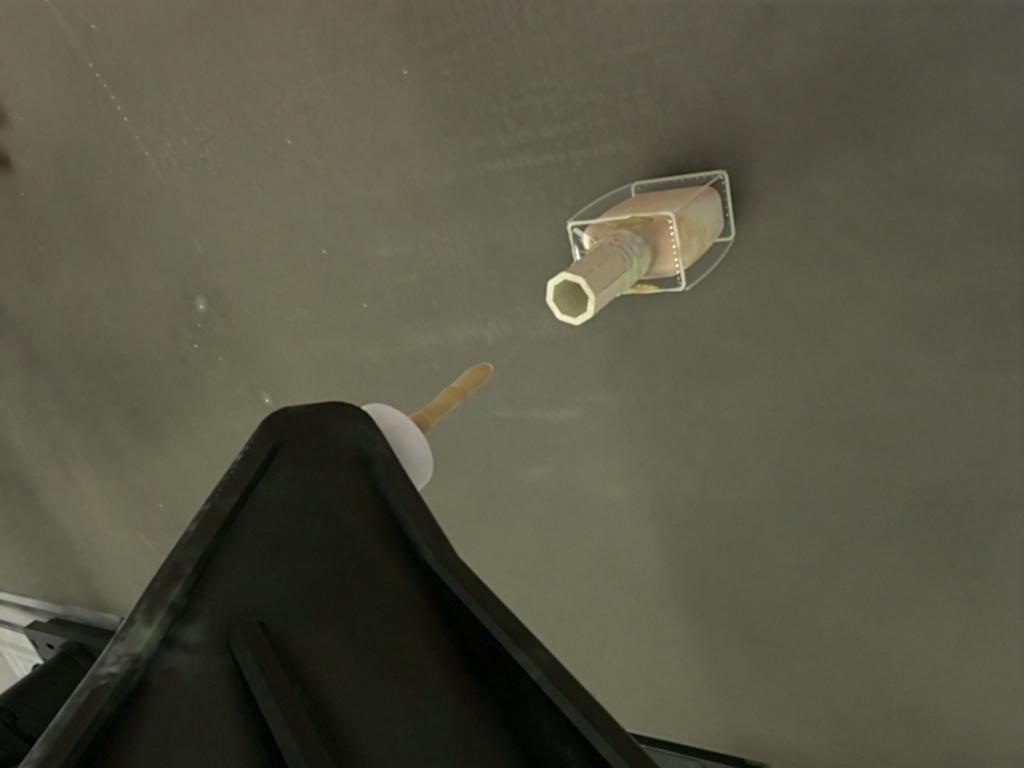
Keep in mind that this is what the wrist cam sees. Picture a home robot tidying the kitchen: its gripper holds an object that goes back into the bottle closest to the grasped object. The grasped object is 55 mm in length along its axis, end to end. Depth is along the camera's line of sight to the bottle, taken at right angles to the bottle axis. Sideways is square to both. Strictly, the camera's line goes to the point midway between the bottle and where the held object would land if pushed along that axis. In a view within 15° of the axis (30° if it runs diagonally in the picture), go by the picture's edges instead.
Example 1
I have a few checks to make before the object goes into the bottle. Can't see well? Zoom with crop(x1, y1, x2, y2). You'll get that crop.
crop(380, 160, 650, 430)
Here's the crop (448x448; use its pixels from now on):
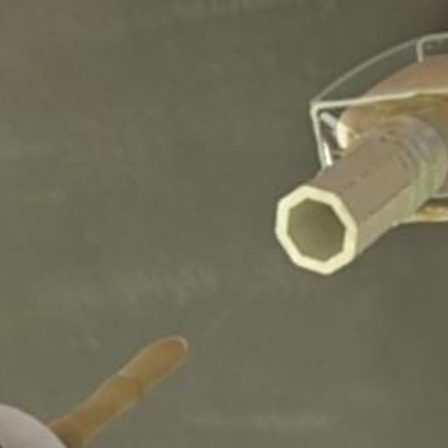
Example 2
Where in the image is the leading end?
(177, 343)
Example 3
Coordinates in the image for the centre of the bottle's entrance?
(315, 230)
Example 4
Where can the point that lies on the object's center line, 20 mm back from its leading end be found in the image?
(66, 437)
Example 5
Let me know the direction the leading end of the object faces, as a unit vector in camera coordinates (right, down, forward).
[0.50, -0.46, 0.74]
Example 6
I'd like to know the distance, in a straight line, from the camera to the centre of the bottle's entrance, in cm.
15.1 cm
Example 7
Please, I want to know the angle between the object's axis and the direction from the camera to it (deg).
43.2°
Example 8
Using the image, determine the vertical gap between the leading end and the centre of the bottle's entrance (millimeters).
26 mm
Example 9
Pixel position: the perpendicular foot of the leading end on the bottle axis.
(200, 321)
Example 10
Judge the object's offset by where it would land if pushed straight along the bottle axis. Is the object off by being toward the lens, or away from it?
Away from the lens, 5 mm.
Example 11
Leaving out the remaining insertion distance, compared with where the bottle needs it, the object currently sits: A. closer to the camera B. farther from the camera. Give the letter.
B
